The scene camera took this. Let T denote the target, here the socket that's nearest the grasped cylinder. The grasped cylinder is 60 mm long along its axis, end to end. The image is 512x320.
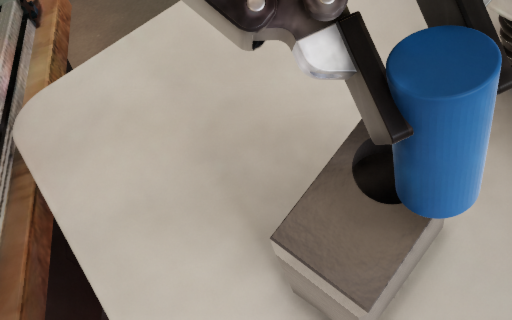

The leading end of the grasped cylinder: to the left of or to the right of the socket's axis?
Right
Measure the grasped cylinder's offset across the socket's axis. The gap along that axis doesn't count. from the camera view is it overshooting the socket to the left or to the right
to the right
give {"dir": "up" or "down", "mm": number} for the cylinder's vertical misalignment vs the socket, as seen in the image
{"dir": "down", "mm": 11.0}
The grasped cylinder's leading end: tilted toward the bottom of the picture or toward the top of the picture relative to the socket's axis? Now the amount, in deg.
16 deg down
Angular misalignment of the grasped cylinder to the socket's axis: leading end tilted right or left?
Right
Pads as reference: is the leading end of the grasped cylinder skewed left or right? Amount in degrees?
0 deg
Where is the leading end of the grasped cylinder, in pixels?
(436, 185)
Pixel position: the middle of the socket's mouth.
(390, 167)
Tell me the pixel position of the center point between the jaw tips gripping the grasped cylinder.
(441, 117)
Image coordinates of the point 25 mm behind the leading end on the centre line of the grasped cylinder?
(438, 142)
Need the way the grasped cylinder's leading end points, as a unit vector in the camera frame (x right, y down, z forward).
[0.28, 0.60, 0.75]
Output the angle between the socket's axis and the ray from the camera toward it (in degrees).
23
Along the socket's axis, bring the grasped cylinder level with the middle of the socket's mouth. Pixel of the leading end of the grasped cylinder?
(430, 192)
